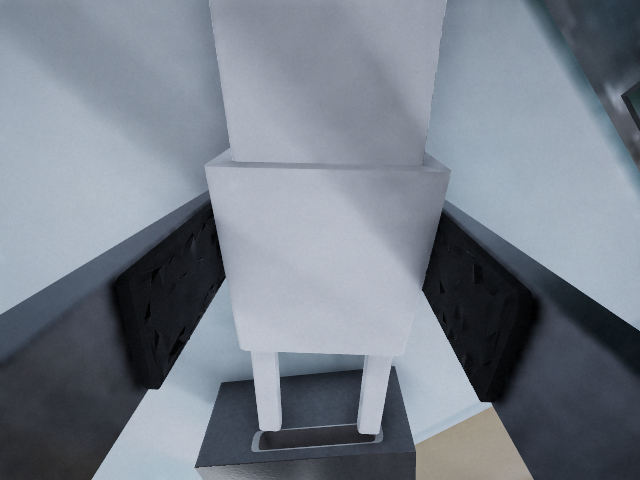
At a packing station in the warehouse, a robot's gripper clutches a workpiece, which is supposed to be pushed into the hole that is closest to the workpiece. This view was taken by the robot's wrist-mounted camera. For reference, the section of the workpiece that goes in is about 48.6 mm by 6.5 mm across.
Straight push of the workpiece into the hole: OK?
No. Swing the workpiece's back end 9° left, pivoting on its leading end. Shift the workpiece 2.4 mm left and 1.0 mm farther from the camera. Then guide it straight in.

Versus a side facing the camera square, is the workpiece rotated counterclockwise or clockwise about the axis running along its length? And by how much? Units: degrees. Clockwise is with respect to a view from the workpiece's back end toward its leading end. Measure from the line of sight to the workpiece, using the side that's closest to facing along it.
clockwise, 1°
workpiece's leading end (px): [319, 425]
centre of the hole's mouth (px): [316, 436]
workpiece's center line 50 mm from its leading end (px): [320, 334]
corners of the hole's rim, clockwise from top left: [260, 431], [373, 422], [376, 441], [257, 450]
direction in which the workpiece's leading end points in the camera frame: [-0.01, 0.88, 0.47]
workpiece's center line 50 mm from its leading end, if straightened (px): [296, 339]
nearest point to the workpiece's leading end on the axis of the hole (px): [313, 425]
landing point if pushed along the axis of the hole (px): [322, 436]
